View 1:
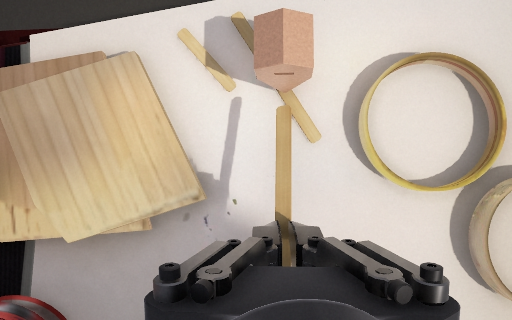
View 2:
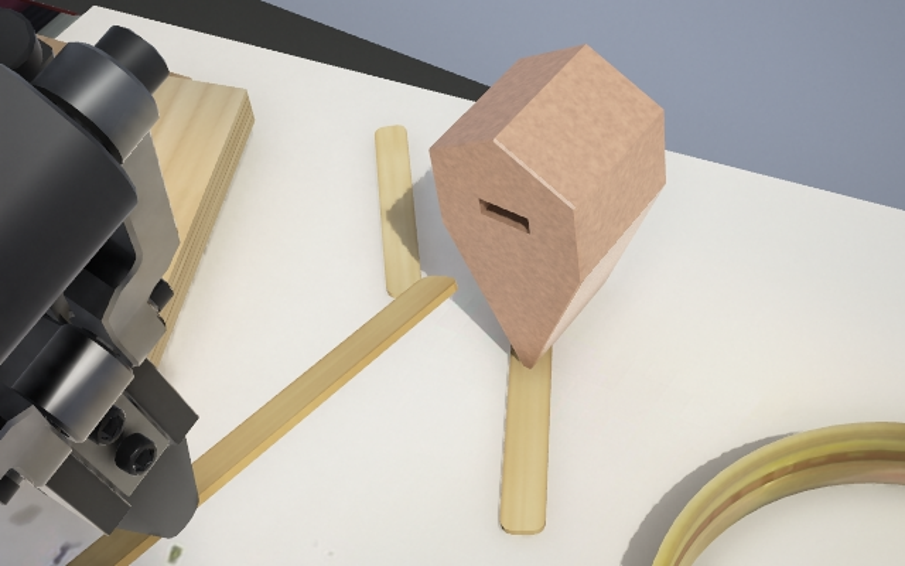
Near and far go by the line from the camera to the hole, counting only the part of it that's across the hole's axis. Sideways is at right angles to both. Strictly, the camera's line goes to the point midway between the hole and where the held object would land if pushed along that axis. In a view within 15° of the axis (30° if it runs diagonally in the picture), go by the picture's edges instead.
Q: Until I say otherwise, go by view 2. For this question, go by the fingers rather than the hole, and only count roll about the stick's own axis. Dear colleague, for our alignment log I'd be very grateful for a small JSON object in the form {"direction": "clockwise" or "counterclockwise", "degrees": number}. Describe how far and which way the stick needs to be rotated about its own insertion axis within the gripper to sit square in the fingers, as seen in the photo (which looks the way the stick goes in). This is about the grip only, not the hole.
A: {"direction": "clockwise", "degrees": 24}

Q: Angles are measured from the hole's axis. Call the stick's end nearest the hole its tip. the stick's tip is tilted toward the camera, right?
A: no

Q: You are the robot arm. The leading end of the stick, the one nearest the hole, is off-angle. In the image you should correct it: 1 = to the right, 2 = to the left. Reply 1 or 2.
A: 2

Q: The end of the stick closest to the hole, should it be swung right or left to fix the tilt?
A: It should be swung left.

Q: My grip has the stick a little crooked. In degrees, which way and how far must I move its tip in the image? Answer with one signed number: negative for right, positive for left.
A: 6°

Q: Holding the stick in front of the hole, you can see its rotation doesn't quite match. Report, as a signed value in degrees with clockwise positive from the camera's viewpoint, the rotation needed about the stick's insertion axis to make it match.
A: +20 degrees
